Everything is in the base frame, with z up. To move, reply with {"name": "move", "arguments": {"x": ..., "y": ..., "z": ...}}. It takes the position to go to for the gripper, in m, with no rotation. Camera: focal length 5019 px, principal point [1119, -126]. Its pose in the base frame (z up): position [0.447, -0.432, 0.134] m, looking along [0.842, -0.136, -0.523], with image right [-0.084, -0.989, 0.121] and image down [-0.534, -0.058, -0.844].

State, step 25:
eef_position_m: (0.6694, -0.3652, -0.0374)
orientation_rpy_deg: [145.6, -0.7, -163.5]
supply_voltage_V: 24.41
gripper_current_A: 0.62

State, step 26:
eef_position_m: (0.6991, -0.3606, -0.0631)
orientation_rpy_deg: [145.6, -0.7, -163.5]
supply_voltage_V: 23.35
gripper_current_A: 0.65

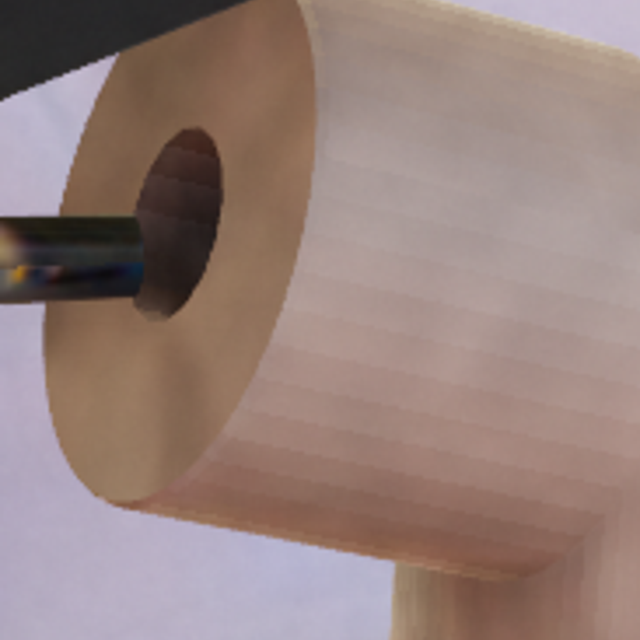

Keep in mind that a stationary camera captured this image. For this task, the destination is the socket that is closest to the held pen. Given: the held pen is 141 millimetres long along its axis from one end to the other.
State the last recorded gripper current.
0.65 A
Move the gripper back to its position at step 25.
{"name": "move", "arguments": {"x": 0.6694, "y": -0.3652, "z": -0.0374}}
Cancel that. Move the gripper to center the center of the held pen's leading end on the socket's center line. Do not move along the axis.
{"name": "move", "arguments": {"x": 0.7010, "y": -0.3609, "z": -0.0612}}
